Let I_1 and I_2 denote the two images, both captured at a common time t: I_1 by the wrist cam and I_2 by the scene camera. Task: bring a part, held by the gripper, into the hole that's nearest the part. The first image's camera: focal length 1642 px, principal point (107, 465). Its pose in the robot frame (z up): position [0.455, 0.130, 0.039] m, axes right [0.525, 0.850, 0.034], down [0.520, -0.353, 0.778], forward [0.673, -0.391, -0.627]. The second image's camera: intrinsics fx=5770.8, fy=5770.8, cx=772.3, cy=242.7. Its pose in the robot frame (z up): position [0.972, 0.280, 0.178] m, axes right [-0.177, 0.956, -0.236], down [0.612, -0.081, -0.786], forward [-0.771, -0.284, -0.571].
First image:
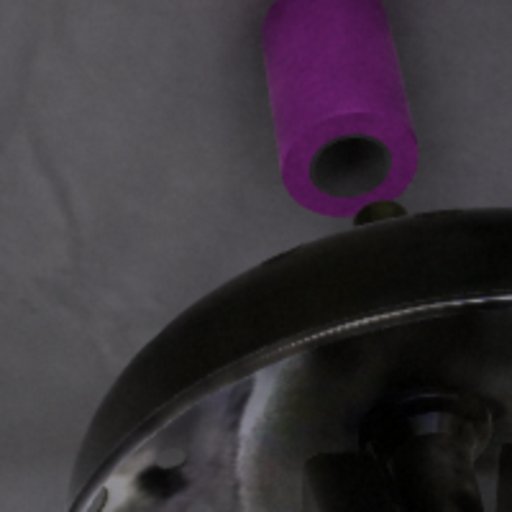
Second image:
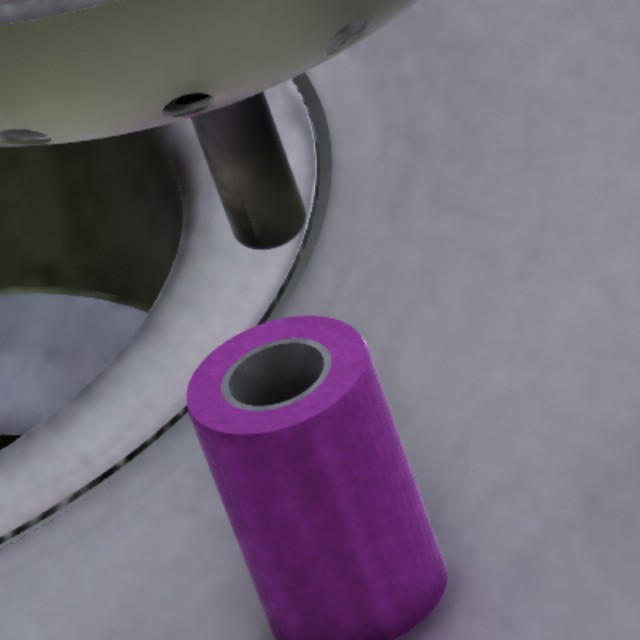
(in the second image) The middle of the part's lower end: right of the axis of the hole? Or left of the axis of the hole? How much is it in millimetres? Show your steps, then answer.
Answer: Leading end at (273, 233), hole at (276, 374)
Gap along the axis ≈ 13.5 mm
Pushed straight in, it lands at (316, 352)
Its miss has a component of 45.8 px right
Scale that way ≈ 11.2 px/mm
Offset = 45.8 / 11.2 = 4.1 mm
Final answer: 4.1 mm right
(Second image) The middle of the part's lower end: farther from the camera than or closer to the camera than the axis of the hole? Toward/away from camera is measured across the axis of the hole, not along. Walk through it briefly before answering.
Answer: The second image: leading end at (273, 233), hole at (276, 374)
The first image: leading end at (379, 216), hole at (350, 166)
Let g be the gap along the axis, d the offset away from the second image's camera, and s the offset to the right in the second image
s ≈ 4.1 mm
In the second image it looks 11.8 mm out along the axis: 0.82 g + 0.57 d = 11.8
In the first image it looks 6.4 mm out along the axis: 0.67 g - 0.54 d - 0.51 s = 6.4
Solving: g = 13.6 mm, d = 1.1 mm
Final answer: Farther
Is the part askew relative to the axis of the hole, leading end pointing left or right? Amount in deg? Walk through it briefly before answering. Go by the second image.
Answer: Leading end at (273, 233)
20 mm back along its center line: (207, 51)
If it were straight, that would be at (207, 51)
The difference has a component of 0.2 px left
At about 11.61 px/mm, that's 0.2 / 11.61 = 0.0 mm
Its back end leans asin(0.0 / 20) = 0° that way
Final answer: 0°
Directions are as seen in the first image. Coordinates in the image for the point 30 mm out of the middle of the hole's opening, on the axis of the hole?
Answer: (384, 343)
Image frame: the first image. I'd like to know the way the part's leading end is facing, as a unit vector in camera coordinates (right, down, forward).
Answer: [-0.04, -0.78, 0.63]
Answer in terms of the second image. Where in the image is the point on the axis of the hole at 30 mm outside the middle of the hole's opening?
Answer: (177, 106)
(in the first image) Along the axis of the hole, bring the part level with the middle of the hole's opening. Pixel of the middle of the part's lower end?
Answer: (364, 140)
